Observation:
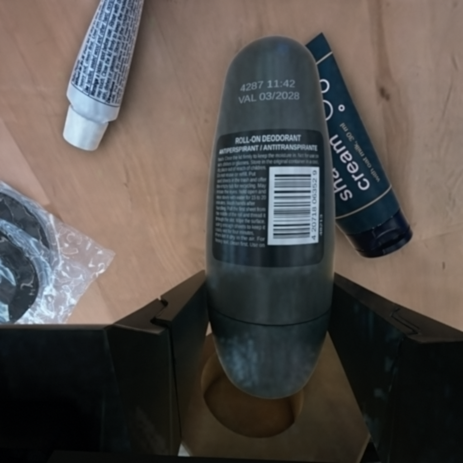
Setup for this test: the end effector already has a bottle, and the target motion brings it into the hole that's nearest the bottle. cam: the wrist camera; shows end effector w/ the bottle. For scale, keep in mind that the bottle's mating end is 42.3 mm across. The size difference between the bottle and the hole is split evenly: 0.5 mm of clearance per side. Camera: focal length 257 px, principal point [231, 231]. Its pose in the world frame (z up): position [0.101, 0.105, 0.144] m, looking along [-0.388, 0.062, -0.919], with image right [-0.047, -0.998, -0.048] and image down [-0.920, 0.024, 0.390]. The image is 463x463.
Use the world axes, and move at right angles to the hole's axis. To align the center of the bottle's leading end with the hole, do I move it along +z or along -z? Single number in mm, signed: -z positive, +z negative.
5.9
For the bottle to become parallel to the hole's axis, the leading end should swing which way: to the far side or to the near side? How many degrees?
12° to the far side
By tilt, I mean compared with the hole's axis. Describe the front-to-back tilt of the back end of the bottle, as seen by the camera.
Leaning away from the camera
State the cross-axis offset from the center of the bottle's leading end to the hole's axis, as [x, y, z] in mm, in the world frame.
[0.5, 3.5, -5.9]
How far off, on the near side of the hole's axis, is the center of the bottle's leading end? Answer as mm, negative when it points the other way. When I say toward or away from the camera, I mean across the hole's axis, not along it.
5.1
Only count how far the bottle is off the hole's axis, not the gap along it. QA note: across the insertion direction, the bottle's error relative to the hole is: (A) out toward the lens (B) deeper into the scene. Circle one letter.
A
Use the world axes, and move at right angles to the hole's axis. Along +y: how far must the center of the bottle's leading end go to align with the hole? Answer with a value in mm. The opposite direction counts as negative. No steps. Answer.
3.5
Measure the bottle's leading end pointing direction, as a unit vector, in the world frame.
[-0.97, 0.02, 0.23]
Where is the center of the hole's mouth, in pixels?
[252, 380]
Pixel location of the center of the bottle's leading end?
[266, 368]
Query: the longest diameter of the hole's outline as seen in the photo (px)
107
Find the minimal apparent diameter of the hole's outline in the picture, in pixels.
92
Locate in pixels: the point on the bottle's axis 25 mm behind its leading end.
[266, 307]
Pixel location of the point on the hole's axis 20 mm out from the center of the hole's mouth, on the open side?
[257, 346]
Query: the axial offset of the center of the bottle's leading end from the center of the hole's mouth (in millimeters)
15.3
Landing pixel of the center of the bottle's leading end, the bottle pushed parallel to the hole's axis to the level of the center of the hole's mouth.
[261, 395]
